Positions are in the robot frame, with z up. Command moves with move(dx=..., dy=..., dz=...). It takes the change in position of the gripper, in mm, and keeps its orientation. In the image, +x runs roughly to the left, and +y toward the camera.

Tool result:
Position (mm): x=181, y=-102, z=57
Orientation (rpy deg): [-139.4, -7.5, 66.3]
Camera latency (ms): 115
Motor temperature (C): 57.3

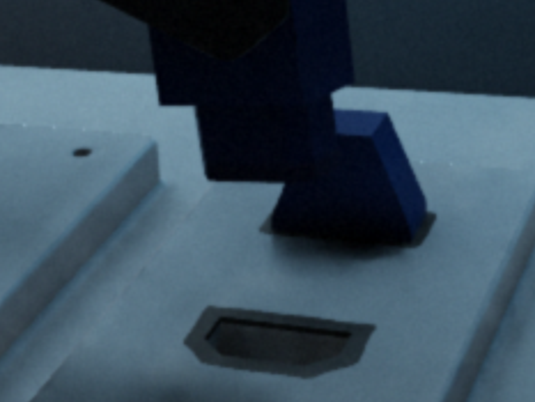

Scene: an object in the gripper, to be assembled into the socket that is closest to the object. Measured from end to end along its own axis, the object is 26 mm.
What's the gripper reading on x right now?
181 mm
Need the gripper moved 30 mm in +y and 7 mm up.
move(dx=0, dy=30, dz=7)
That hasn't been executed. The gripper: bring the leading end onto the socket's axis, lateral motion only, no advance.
move(dx=0, dy=0, dz=0)
